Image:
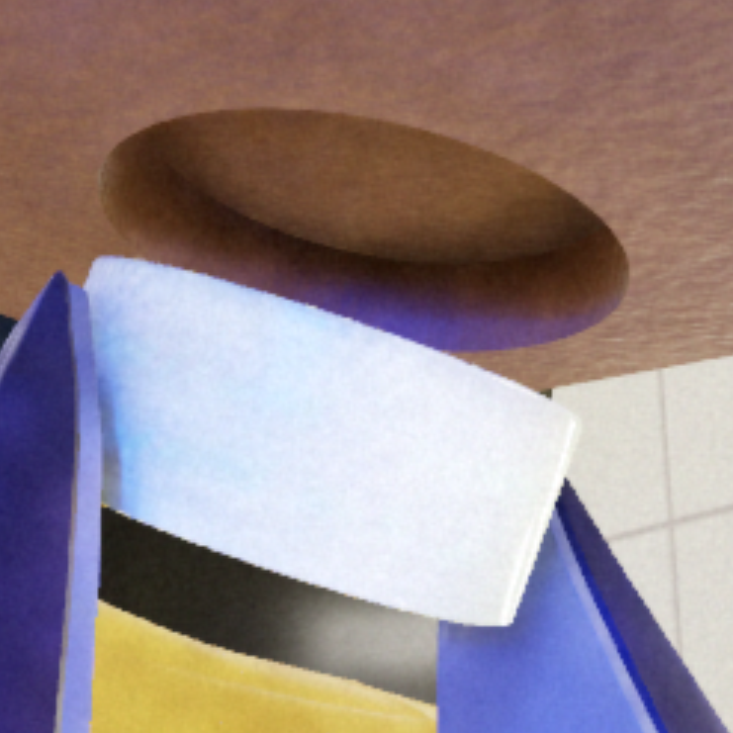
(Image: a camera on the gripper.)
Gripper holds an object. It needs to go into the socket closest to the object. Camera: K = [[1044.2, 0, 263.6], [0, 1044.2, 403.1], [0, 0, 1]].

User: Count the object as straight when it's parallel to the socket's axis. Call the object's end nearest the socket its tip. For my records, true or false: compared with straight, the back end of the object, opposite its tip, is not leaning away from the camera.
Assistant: False
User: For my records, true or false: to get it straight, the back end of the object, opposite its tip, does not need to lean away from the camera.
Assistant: True
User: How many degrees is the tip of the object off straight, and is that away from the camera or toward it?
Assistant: 12°, toward the camera
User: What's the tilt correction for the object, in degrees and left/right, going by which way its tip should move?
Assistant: 7° left
